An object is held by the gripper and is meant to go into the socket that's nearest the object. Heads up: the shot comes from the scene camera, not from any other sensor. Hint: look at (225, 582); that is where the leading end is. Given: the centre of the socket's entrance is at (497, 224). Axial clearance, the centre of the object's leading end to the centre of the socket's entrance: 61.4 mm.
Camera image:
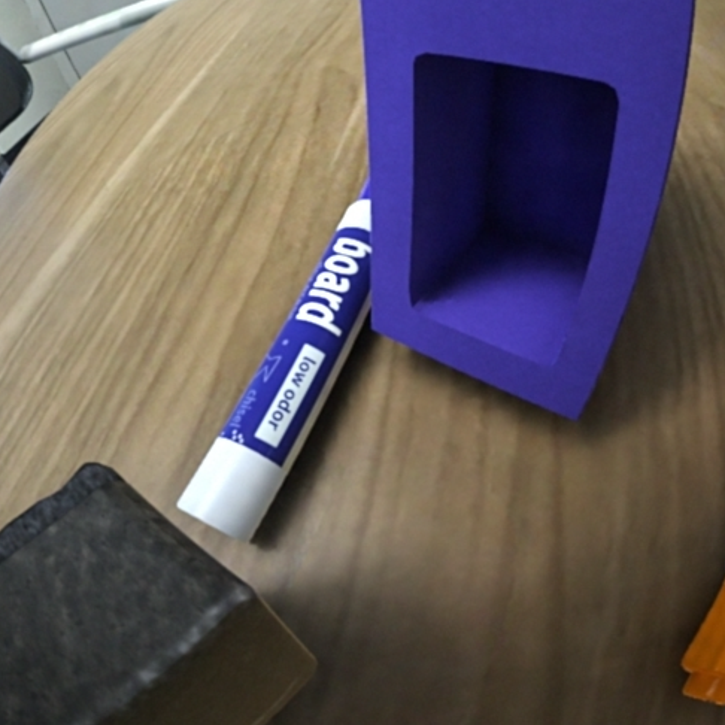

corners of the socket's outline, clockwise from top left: (411, 50), (624, 86), (555, 370), (407, 308)
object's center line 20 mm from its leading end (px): (132, 665)
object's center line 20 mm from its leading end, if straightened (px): (126, 659)
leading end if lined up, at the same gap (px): (202, 525)
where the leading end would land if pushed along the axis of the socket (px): (444, 352)
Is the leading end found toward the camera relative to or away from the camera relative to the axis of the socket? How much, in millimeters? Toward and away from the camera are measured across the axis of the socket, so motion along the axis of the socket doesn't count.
away, 34.0 mm
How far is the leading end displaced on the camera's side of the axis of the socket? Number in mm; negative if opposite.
-34.0
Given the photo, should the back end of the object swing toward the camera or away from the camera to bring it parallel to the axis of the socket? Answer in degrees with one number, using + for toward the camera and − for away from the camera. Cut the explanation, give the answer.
0
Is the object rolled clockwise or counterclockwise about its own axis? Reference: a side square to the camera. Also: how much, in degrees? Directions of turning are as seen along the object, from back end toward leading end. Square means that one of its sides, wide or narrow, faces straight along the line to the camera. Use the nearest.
counterclockwise, 25 degrees
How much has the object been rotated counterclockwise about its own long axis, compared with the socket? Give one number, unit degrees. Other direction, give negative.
5
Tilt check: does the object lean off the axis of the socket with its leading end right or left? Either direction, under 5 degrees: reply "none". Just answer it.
none
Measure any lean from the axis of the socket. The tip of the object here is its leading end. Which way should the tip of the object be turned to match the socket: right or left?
Right
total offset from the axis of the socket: 34.7 mm
